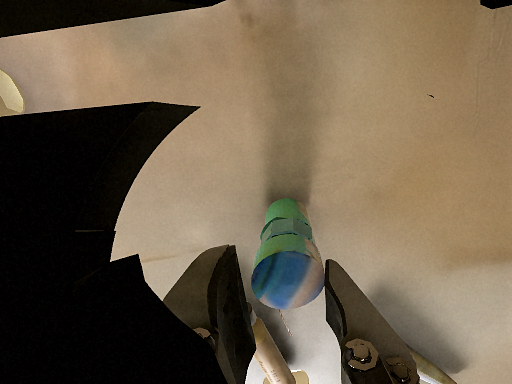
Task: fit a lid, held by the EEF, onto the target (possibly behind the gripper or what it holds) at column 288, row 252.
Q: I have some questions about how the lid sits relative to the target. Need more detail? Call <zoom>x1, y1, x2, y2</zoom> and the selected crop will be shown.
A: <zoom>220, 190, 350, 320</zoom>
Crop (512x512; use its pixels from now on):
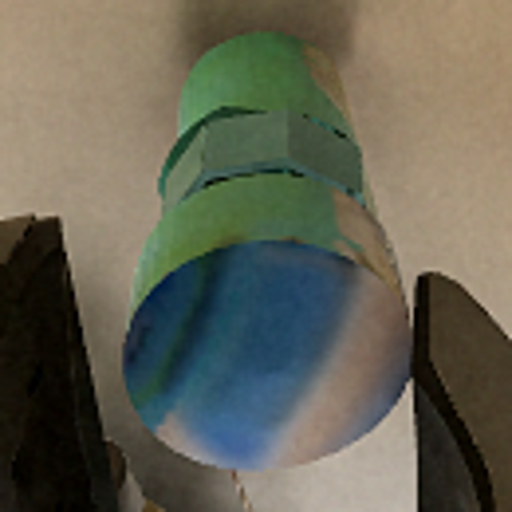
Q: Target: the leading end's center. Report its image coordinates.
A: (263, 289)
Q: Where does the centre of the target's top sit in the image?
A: (269, 247)
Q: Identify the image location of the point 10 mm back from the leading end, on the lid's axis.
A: (261, 346)
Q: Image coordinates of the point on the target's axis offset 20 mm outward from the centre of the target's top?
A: (266, 366)
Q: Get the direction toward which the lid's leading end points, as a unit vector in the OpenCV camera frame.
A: [0.11, -0.42, 0.90]
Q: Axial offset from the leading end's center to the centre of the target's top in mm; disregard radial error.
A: 12.4 mm
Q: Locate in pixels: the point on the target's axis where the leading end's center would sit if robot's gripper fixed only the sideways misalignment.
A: (267, 318)
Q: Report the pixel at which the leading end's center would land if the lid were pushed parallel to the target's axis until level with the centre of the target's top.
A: (265, 219)
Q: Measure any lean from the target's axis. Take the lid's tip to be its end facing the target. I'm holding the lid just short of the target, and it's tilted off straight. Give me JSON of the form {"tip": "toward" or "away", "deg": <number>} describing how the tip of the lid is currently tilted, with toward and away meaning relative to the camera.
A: {"tip": "away", "deg": 6}
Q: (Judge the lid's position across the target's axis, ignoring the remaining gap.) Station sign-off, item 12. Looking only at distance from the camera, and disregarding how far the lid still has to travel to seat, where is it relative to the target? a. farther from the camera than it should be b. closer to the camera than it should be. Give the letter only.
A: b
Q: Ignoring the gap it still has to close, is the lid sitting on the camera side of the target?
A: Yes
